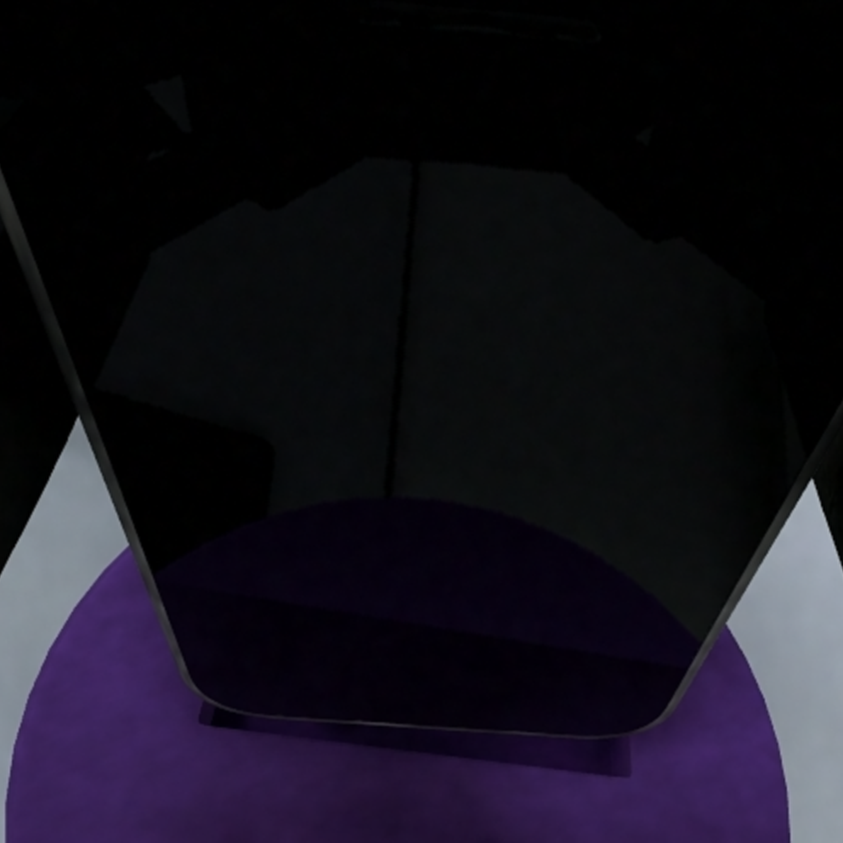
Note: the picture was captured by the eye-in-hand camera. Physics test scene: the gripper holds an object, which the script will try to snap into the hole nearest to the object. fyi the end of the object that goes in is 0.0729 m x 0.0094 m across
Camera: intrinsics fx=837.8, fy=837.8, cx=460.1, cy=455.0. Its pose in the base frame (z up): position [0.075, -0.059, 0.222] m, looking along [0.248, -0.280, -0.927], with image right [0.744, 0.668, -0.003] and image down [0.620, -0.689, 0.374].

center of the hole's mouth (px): [421, 719]
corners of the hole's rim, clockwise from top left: [214, 661], [627, 715], [632, 778], [196, 724]
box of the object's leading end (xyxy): [234, 664, 615, 742]
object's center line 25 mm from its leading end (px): [435, 623]
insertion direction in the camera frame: [-0.14, 0.65, 0.74]
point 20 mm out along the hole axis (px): [434, 666]
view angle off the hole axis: 24.3°
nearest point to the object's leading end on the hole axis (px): [429, 685]
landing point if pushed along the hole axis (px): [419, 736]
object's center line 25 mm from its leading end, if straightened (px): [448, 625]

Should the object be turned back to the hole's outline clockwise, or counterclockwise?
clockwise

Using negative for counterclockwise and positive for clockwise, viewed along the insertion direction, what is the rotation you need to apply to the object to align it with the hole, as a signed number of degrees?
+1.8°

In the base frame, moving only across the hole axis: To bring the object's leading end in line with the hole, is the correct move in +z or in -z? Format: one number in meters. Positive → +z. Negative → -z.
-0.0028

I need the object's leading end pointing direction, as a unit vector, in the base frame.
[0.55, -0.71, -0.44]

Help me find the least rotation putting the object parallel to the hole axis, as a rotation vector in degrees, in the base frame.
[-1, 2, -4]

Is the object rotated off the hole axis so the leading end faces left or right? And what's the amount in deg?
right, 4.2°

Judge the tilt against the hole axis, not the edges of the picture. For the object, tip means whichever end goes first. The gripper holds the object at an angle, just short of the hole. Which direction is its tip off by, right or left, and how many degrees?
Right, 4.2 degrees

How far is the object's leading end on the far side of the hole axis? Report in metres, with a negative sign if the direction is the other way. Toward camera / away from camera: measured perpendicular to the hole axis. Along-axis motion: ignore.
-0.0031

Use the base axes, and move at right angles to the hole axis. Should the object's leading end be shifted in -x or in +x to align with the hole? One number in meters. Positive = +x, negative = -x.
-0.0008
